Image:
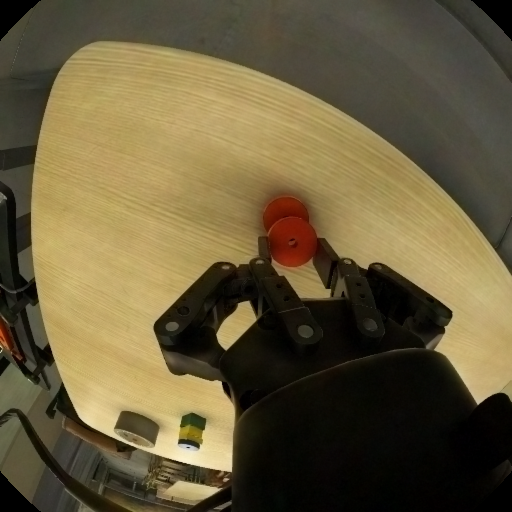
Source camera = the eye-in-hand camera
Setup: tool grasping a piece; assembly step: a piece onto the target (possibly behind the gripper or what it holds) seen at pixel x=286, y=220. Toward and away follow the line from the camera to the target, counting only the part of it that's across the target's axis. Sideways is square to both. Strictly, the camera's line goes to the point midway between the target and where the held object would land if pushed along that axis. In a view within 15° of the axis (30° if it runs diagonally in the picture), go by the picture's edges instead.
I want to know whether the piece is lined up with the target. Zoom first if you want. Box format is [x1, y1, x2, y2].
[230, 170, 350, 290]
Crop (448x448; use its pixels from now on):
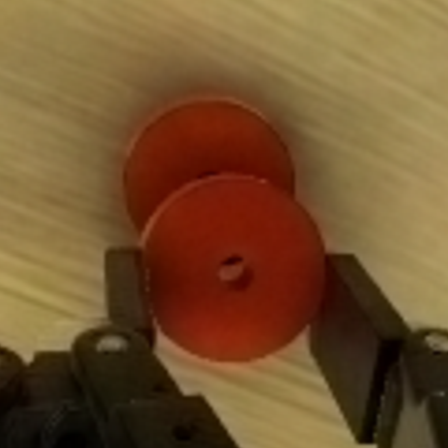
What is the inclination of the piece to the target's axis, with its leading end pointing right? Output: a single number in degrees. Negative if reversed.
-6
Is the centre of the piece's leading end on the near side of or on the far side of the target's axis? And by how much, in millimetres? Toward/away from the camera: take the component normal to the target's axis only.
far side, 13.0 mm
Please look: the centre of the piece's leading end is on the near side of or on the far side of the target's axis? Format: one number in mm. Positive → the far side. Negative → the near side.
13.0
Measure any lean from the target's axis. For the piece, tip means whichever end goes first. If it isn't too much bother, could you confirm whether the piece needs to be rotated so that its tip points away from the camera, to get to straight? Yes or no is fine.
No
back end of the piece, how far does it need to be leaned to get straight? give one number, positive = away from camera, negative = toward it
+8°
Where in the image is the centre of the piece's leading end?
(227, 263)
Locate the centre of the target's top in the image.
(210, 188)
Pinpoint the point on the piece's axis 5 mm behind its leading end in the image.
(232, 268)
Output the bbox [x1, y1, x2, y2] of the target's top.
[123, 101, 296, 270]
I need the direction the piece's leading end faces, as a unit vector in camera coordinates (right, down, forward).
[-0.02, -0.25, 0.97]
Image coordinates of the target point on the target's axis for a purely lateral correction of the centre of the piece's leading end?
(216, 202)
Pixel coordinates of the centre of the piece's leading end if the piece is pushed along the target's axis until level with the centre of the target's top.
(221, 246)
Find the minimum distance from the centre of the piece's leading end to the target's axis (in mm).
13.2 mm
